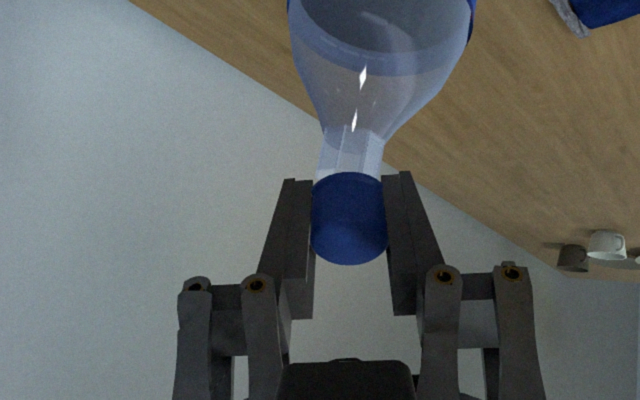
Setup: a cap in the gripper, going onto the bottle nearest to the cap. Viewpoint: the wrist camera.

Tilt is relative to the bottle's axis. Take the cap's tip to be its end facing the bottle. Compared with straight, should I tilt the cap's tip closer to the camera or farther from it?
Closer to the camera.
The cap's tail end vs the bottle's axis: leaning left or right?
Right
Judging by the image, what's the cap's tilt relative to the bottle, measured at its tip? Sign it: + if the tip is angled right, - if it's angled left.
-10°
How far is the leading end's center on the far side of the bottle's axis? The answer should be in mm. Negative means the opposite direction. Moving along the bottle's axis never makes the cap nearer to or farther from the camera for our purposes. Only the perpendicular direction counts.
-1.1
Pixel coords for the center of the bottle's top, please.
[345, 180]
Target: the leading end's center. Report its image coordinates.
[348, 201]
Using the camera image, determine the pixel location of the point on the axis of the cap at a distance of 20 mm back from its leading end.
[349, 239]
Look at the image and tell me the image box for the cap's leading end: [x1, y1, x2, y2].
[307, 171, 388, 227]
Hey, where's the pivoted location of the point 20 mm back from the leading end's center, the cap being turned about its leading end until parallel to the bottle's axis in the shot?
[338, 247]
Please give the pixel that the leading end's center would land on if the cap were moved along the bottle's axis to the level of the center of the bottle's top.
[352, 180]
